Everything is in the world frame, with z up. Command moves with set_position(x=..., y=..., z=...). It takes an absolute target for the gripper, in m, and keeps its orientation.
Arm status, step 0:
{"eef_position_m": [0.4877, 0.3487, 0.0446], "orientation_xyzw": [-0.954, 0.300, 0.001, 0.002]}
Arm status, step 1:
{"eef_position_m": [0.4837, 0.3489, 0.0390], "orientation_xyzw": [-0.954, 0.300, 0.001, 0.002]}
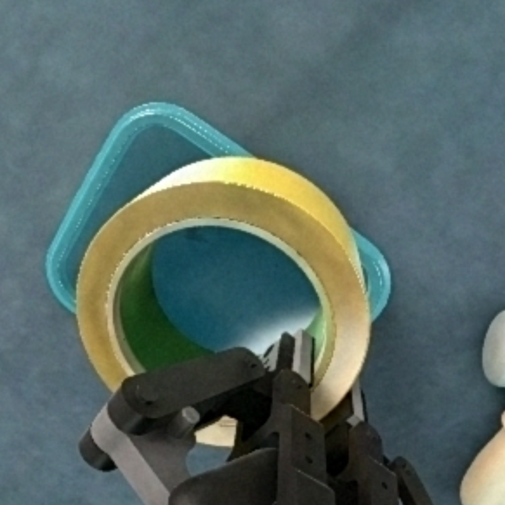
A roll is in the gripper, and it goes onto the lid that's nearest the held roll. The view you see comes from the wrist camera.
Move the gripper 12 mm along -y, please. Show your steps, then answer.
Now at [0.4837, 0.3489, 0.0390]
Move by [0.0000, -0.0120, 0.0000]
x: 0.4837 + 0.0000 = 0.4837
y: 0.3489 - 0.0120 = 0.3369
z: 0.0390 + 0.0000 = 0.0390
Answer: set_position(x=0.4837, y=0.3369, z=0.0390)
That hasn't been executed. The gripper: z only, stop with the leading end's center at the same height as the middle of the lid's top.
set_position(x=0.4837, y=0.3489, z=0.0337)
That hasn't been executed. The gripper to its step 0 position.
set_position(x=0.4877, y=0.3487, z=0.0446)
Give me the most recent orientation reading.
[-0.954, 0.300, 0.001, 0.002]
